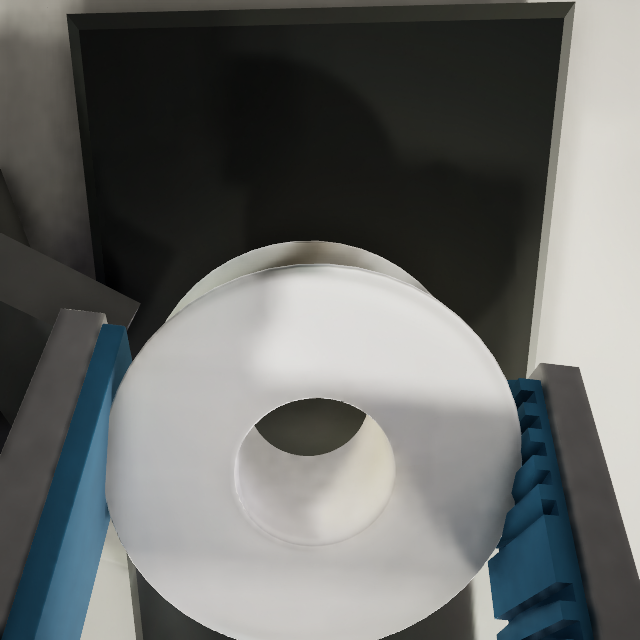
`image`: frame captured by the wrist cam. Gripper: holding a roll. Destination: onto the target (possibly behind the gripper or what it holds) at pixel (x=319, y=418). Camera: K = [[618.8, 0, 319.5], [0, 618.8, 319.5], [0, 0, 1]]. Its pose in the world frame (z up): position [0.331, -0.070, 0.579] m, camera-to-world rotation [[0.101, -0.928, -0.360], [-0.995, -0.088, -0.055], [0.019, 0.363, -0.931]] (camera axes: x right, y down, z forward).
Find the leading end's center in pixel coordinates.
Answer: (308, 400)
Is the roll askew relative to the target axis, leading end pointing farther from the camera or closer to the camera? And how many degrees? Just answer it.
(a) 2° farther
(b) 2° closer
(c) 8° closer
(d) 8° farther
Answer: d
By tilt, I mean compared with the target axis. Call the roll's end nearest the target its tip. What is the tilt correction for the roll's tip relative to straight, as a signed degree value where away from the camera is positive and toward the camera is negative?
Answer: -8°
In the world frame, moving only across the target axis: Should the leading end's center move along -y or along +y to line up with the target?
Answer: -y
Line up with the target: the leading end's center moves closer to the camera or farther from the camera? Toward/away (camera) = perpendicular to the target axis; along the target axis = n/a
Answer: Farther
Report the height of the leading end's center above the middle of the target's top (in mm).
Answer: 28.5 mm
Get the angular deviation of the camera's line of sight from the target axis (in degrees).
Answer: 30°
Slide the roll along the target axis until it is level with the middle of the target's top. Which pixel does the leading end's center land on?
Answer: (308, 338)
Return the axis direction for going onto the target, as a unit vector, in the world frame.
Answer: [0.00, 0.00, -1.00]
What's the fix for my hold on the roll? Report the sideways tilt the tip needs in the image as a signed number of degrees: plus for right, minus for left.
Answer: 2°
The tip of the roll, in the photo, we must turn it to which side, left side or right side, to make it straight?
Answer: right
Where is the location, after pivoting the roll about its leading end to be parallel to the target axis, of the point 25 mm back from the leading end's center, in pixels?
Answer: (309, 484)
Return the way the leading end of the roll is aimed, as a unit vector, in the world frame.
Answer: [-0.13, 0.02, -0.99]
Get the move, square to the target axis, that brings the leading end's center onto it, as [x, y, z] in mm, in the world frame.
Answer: [-20.1, -4.4, 0.0]
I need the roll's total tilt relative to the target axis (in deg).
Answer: 8°
